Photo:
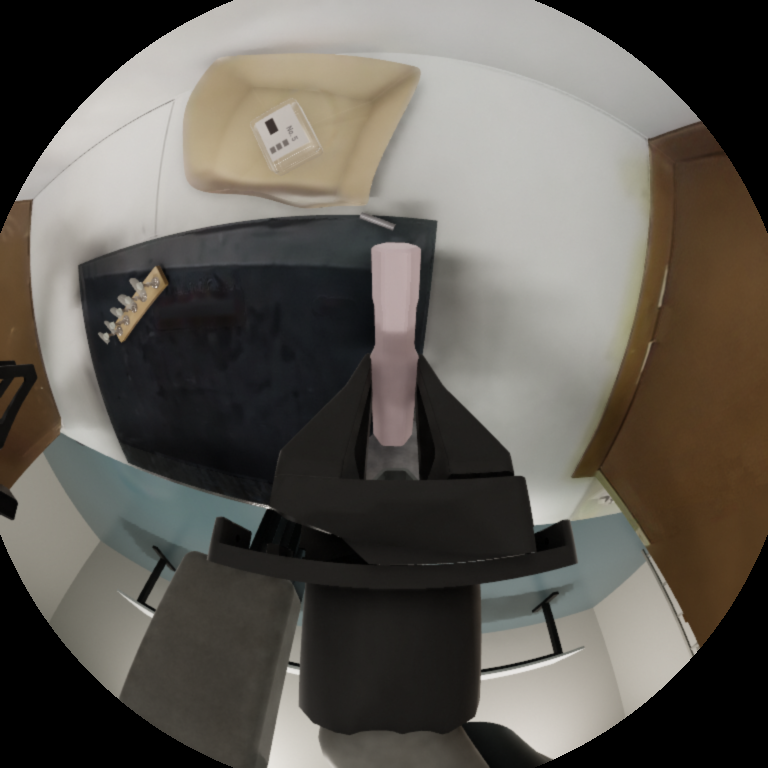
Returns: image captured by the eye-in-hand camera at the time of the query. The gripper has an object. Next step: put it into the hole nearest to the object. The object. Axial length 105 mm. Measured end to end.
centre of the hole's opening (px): [394, 482]
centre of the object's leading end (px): [392, 434]
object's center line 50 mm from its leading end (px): [394, 362]
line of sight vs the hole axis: 45 degrees
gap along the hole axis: 39 mm
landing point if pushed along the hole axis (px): [394, 482]
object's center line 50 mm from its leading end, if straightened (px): [389, 352]
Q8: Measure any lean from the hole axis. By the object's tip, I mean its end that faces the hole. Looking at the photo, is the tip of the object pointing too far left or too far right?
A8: It's pointing too far left.
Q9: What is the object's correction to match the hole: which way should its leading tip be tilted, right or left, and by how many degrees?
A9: Right, 2 degrees
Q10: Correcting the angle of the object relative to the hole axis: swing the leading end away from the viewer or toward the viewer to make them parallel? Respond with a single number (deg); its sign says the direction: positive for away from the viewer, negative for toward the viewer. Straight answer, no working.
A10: -13
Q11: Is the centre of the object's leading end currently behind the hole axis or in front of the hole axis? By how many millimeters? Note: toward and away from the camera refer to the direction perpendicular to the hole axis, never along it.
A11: 0 mm
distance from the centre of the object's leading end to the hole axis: 0 mm
